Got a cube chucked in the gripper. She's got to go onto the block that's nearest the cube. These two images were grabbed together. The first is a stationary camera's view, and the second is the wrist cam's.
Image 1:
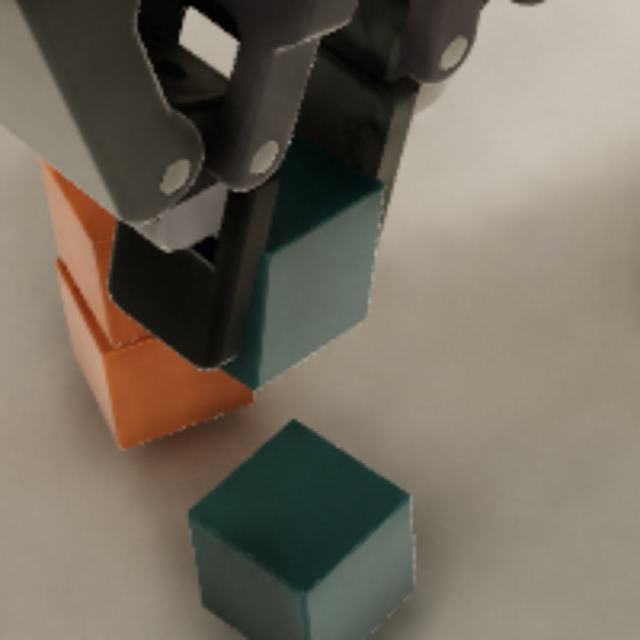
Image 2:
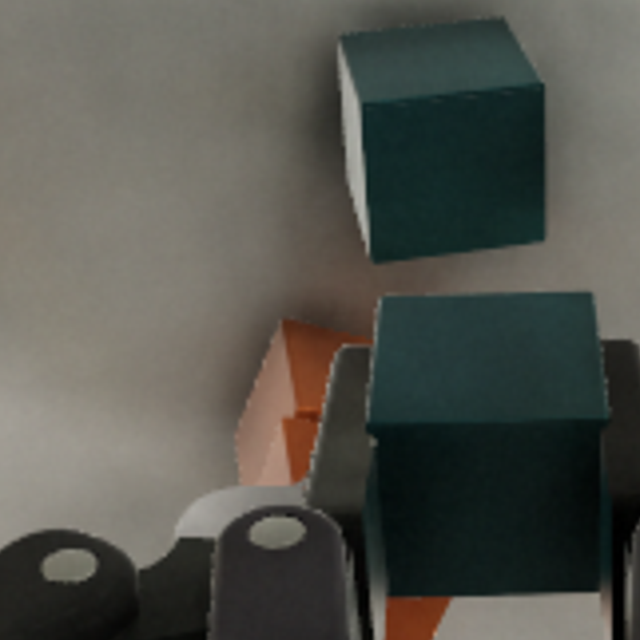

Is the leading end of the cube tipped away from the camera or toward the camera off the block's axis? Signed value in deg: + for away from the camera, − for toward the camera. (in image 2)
4
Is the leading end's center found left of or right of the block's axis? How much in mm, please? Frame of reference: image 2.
5.7 mm left
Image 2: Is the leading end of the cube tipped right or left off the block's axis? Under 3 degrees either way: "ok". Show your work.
Leading end at (489, 378)
20 mm back along its center line: (490, 483)
If it were straight, that would be at (528, 481)
The difference has a component of 35.5 px left
At about 9.05 px/mm, that's 35.5 / 9.05 = 3.9 mm
Its back end leans asin(3.9 / 20) = 11° that way, so its leading end points right
=> right
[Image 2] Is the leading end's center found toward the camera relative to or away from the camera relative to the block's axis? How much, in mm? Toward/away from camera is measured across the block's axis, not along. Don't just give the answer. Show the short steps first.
Image 2: leading end at (489, 378), block at (457, 177)
Image 1: leading end at (249, 316), block at (298, 502)
Let g be the gap along the axis, d the offset away from image 2's camera, and s the offset to the right in image 2
s ≈ -5.7 mm
In image 2 it looks 24.1 mm out along the axis: 0.5 g + 0.86 d + 0.02 s = 24.1
In image 1 it looks -4.0 mm across the axis (right is positive): -0.85 d - 0.52 s = -4.0
Solving: g = 34.3 mm, d = 8.2 mm
=> 8.2 mm away
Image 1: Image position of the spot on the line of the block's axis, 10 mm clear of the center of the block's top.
(293, 462)
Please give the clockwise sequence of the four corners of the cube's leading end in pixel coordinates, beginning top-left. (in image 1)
(129, 312), (245, 242), (369, 320), (254, 395)
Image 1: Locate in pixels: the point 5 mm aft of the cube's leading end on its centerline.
(252, 289)
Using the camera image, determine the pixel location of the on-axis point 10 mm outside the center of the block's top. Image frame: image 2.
(472, 212)
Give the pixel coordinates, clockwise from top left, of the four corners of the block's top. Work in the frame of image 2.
(358, 104), (548, 82), (548, 244), (370, 268)
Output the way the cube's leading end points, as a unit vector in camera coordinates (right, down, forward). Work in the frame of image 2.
[-0.03, -0.45, 0.89]
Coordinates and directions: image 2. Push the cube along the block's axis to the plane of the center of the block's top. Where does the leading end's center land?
(437, 238)
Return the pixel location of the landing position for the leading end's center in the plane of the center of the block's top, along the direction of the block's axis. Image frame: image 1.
(268, 460)
